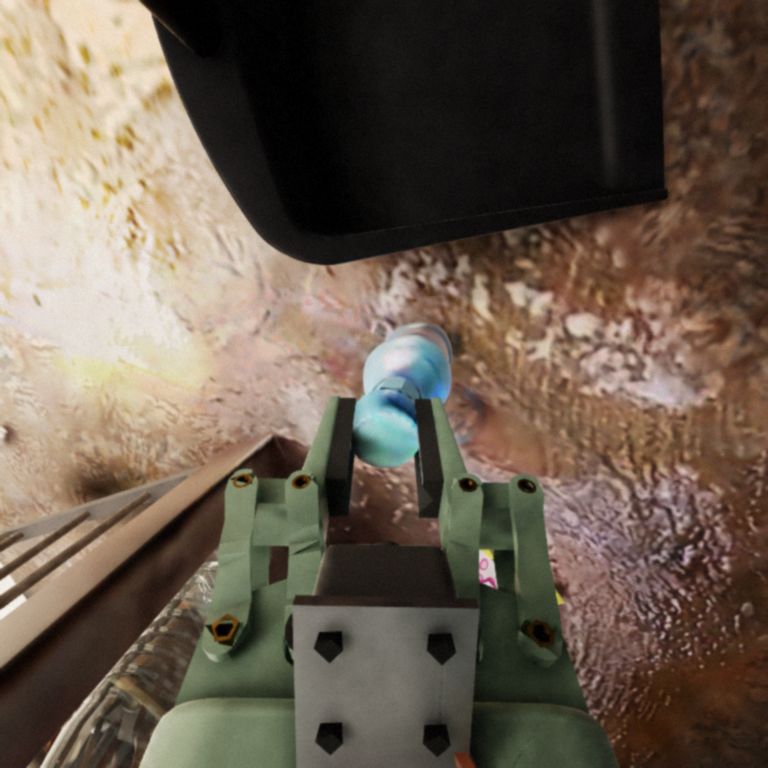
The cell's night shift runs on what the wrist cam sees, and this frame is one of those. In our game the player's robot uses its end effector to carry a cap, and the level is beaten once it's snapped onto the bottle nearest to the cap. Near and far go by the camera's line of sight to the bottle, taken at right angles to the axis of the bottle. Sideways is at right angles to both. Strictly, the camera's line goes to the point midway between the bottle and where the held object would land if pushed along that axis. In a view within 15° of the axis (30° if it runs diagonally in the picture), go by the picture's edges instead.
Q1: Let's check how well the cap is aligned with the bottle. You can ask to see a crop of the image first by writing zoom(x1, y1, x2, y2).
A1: zoom(320, 360, 430, 470)
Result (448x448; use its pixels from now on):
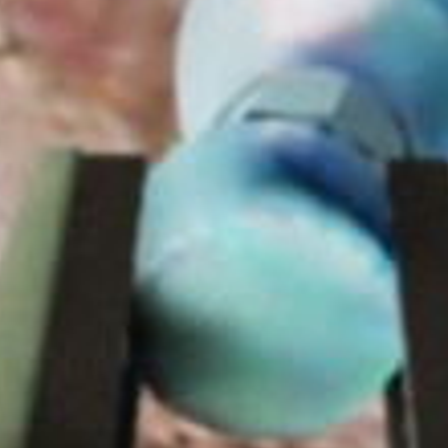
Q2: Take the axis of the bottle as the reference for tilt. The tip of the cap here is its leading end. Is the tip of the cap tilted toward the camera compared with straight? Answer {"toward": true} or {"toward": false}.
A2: {"toward": true}
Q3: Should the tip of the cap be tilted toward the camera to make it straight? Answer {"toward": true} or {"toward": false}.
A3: {"toward": false}
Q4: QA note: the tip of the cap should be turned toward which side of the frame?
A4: Right
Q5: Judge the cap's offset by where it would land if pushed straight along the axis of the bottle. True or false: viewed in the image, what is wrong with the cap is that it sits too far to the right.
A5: False
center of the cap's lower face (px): [265, 230]
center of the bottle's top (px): [291, 210]
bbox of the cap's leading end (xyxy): [130, 114, 401, 336]
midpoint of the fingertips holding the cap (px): [264, 233]
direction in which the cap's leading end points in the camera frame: [0.01, -0.51, 0.86]
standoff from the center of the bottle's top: 7.6 mm
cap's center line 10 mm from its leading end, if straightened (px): [250, 262]
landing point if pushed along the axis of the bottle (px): [276, 208]
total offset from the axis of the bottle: 1.9 mm
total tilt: 17°
